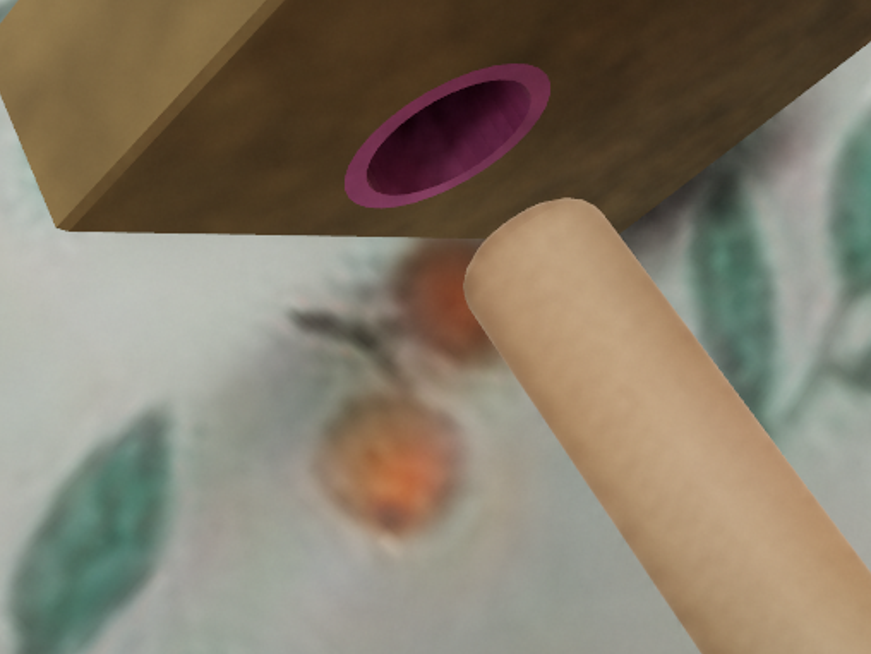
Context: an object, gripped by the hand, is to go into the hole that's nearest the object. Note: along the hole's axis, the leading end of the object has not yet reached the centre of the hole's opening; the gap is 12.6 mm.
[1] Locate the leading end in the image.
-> (511, 225)
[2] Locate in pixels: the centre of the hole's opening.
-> (450, 140)
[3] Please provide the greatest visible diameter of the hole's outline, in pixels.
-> 185 px
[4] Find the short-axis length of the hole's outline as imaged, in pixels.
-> 76 px
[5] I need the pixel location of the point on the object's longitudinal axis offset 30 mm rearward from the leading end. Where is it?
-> (703, 495)
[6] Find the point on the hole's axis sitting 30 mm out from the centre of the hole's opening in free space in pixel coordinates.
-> (600, 391)
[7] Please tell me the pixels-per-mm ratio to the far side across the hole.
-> 3.9
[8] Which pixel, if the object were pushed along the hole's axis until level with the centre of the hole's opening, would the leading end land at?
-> (449, 122)
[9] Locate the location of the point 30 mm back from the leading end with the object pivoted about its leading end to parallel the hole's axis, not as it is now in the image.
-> (682, 510)
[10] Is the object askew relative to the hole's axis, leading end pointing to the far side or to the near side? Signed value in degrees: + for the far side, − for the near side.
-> -1
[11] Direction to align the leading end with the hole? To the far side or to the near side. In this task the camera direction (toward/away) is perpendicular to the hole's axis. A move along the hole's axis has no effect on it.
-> far side
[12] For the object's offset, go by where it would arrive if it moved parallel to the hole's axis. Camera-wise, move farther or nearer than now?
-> Farther
